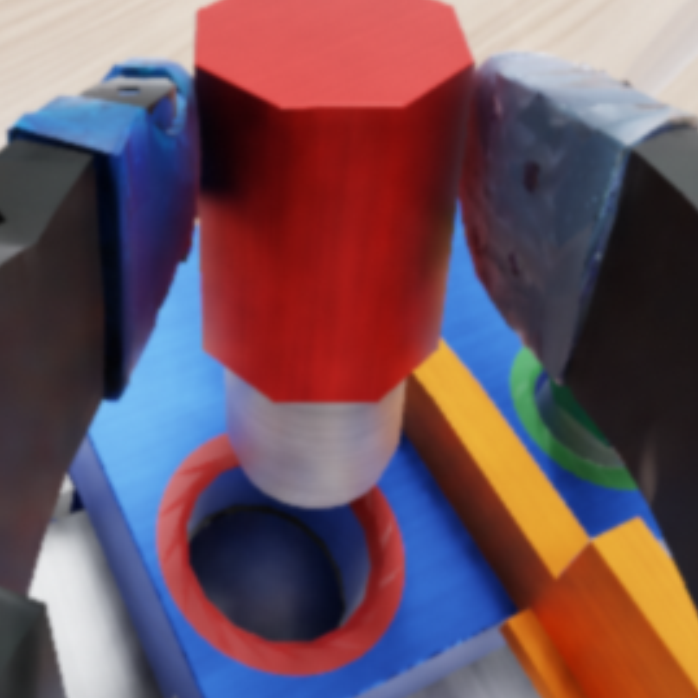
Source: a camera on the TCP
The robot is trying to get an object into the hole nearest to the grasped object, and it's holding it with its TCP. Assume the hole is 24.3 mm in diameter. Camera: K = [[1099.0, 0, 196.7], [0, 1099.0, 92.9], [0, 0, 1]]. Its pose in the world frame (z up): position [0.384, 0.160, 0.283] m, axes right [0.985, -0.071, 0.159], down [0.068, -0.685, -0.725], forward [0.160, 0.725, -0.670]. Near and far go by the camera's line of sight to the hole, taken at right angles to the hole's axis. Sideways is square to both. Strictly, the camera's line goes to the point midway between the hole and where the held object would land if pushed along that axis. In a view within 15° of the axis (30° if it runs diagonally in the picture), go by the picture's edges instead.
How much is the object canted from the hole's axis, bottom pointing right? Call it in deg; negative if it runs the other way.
14.0
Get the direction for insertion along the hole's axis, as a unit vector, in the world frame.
[0.00, 0.00, -1.00]
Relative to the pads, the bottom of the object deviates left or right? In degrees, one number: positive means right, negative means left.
0.5
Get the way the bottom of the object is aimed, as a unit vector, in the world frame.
[0.17, -0.19, -0.97]
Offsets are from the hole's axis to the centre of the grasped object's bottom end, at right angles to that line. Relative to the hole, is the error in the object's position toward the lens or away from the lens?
Away from the lens
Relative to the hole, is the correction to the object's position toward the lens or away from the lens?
Toward the lens
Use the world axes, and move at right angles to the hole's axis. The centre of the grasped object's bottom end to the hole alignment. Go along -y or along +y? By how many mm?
11 mm -y
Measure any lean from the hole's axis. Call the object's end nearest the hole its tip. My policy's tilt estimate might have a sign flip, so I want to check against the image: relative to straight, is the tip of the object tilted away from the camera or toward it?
The tip is tilted toward the camera.
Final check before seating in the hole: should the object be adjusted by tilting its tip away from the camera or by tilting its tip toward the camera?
It should be adjusted by tilting its tip 4.9° away from the camera.
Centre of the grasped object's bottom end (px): (311, 445)
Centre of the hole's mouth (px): (281, 540)
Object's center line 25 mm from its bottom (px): (317, 307)
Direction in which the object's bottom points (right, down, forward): [0.03, 0.84, 0.53]
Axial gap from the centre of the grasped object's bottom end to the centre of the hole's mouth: 5 mm
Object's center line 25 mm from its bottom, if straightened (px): (358, 338)
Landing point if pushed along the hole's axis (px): (302, 465)
